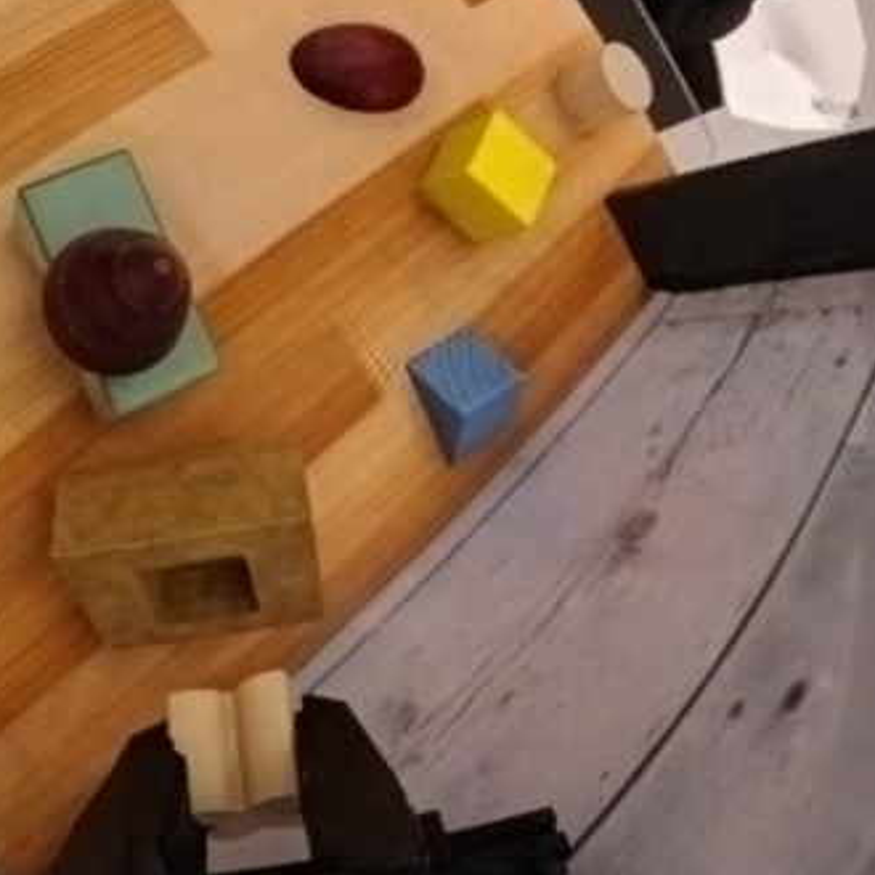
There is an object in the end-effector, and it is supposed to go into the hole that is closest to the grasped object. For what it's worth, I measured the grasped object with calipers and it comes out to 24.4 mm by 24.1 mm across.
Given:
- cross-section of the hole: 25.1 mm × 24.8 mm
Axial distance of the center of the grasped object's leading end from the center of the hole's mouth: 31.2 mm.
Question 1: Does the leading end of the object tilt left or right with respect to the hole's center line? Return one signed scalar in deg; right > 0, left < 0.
-1

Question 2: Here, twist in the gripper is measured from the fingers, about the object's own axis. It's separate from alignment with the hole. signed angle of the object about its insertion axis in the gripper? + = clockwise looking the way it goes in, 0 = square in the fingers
-9°

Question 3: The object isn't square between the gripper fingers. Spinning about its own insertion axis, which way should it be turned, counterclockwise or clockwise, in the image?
clockwise

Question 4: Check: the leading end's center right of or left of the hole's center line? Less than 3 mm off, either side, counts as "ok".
right

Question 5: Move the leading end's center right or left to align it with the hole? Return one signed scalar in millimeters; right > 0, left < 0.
-7.1

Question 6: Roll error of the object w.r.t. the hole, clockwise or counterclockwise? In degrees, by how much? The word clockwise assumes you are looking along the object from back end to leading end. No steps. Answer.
9° counterclockwise

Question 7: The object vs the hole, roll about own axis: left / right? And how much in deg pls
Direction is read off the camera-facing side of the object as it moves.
9° left

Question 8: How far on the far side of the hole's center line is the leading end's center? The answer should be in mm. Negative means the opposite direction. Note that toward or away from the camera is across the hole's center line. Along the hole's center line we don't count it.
-4.1

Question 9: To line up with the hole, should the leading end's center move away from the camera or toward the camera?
away

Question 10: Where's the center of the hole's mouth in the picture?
(199, 592)

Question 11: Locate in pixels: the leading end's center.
(241, 704)

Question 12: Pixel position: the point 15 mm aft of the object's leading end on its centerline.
(248, 771)

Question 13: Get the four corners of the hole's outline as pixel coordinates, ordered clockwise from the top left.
(133, 571), (244, 554), (260, 611), (160, 626)

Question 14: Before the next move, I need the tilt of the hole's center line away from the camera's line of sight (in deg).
57

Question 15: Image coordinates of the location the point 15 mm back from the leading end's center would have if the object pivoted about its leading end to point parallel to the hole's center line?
(247, 771)

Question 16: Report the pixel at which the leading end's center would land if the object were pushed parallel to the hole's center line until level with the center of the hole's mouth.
(230, 580)
